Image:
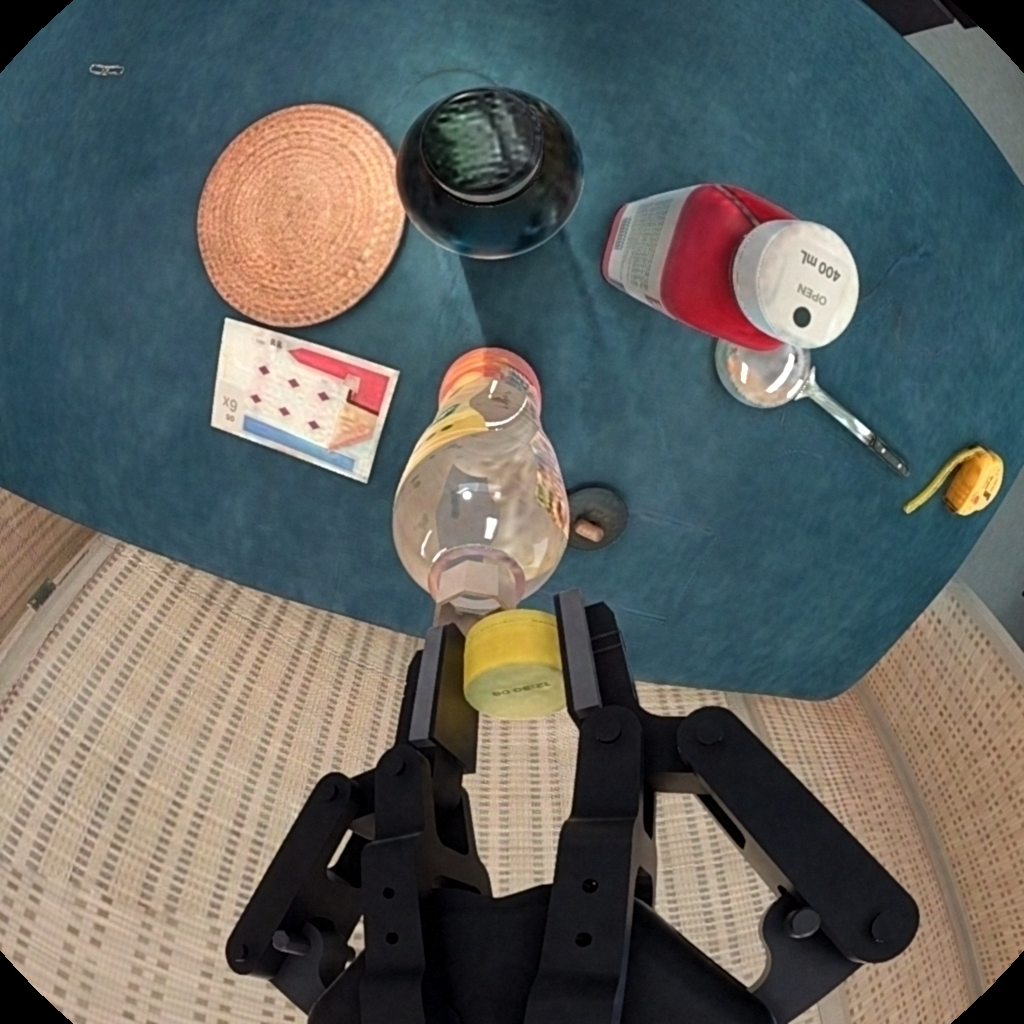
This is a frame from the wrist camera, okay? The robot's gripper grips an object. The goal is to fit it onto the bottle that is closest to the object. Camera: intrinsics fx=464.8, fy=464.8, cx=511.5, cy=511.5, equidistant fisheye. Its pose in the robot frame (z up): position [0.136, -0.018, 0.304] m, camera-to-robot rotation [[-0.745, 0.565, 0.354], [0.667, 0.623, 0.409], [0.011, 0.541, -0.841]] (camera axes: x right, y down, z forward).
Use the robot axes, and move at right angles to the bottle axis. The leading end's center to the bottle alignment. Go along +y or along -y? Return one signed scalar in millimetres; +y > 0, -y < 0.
-8.9
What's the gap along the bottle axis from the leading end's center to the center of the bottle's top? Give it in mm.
8.8 mm
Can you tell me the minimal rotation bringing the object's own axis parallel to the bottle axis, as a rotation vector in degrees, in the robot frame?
[4, -2, 0]
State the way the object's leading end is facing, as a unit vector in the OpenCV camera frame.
[-0.03, -0.60, 0.80]
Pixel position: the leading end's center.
[519, 643]
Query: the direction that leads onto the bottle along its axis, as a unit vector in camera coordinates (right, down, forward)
[-0.01, -0.54, 0.84]
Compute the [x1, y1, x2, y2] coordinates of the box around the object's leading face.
[465, 608, 573, 672]
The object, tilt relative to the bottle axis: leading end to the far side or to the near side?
near side
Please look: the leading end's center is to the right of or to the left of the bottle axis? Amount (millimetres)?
right, 13.2 mm
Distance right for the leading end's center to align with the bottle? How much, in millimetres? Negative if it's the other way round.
-13.2
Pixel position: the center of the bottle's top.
[473, 621]
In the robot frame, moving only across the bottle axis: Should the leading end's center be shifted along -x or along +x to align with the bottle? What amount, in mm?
+x, 9.8 mm
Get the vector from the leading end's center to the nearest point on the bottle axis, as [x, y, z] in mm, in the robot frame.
[9.8, -8.9, 0.0]
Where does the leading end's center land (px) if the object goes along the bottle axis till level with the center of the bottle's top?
[518, 621]
